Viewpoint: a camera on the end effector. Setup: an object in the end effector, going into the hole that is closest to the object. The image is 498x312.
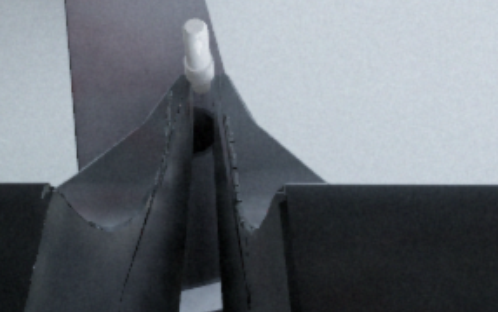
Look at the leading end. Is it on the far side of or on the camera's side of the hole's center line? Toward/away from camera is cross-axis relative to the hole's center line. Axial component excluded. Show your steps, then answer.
Leading end at (201, 85), hole at (193, 131)
Gap along the axis ≈ 15.7 mm
Pushed straight in, it lands at (205, 120)
Its miss has a component of 9.1 px away from the camera
Scale that way ≈ 3.57 px/mm
Offset = 9.1 / 3.57 = 2.5 mm
Final answer: far side
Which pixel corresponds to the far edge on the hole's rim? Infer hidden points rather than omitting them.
(190, 111)
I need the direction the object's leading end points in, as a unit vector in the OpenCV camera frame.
[0.05, 0.65, 0.76]
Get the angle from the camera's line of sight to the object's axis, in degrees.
33
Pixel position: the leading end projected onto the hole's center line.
(188, 96)
